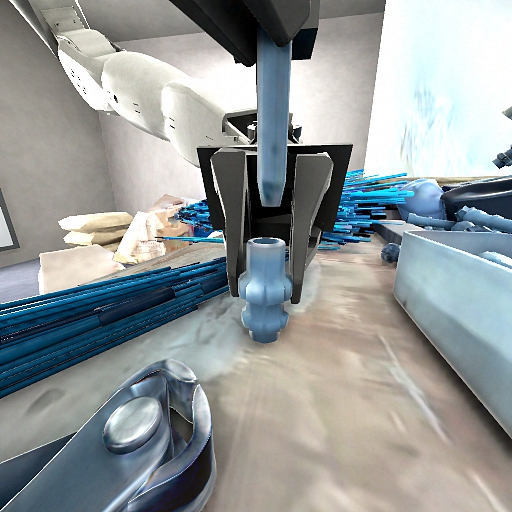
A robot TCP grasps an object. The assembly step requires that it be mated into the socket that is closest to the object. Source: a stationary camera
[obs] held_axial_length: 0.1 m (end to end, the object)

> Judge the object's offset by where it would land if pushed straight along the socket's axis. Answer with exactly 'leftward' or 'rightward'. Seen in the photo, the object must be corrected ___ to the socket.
leftward
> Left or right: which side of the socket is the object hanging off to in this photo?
right
